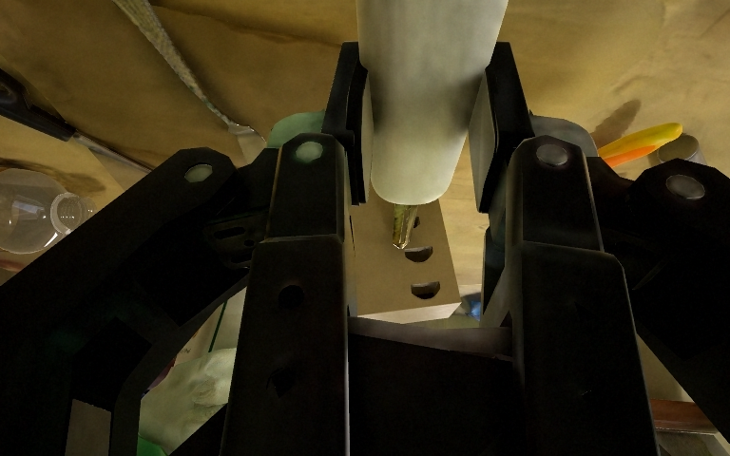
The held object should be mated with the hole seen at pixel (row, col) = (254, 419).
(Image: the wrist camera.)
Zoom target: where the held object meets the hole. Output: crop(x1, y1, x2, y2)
crop(340, 170, 460, 290)
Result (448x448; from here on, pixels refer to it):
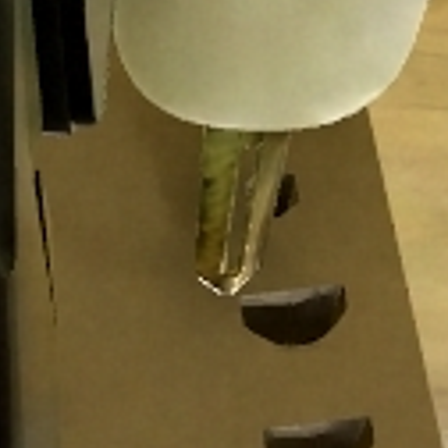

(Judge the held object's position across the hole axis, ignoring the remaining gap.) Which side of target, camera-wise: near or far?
Far.

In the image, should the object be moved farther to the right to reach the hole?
Yes

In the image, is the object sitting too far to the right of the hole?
No

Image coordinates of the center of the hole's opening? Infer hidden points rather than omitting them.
[296, 317]

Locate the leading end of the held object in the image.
[228, 292]

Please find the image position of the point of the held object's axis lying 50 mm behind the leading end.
[247, 140]

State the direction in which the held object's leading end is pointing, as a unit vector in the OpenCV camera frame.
[0.04, 0.39, 0.92]

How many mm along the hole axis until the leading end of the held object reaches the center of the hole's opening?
1.4 mm

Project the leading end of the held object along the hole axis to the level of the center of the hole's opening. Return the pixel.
[227, 295]

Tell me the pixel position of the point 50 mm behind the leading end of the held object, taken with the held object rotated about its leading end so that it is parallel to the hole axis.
[248, 141]
